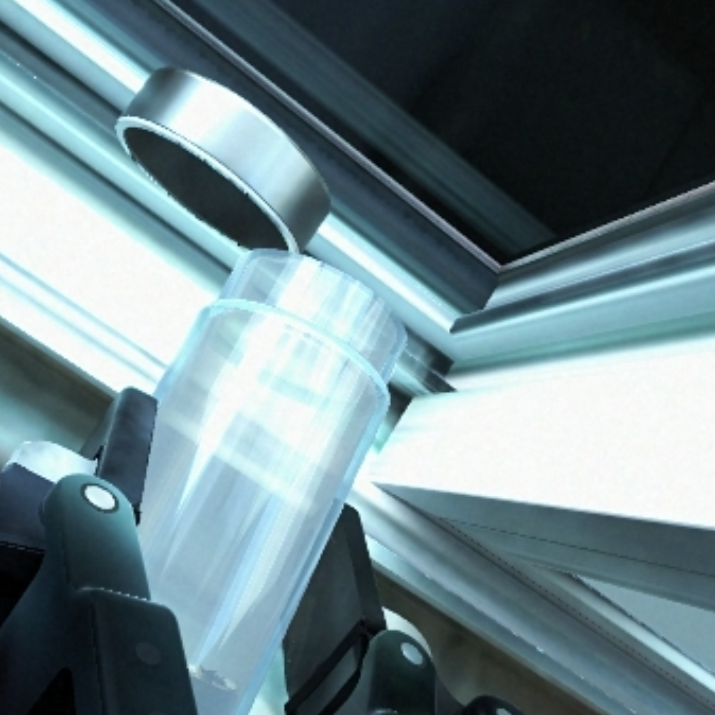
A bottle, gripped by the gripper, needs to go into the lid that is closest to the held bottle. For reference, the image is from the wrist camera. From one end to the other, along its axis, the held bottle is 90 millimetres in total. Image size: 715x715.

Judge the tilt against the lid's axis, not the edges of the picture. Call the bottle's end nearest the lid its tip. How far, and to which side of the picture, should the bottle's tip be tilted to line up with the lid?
6° to the right
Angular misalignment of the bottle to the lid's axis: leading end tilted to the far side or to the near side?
far side
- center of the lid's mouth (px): [207, 196]
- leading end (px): [321, 305]
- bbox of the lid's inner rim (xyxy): [123, 125, 290, 258]
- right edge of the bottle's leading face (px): [399, 350]
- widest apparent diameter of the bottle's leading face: 187 px
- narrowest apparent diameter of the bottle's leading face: 74 px
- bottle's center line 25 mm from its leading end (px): [269, 410]
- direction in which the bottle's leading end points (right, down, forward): [0.41, -0.87, 0.27]
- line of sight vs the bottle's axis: 67°
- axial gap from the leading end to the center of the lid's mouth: 5.3 mm
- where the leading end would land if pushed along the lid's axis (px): [335, 284]
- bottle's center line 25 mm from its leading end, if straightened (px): [253, 405]
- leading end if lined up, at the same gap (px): [192, 217]
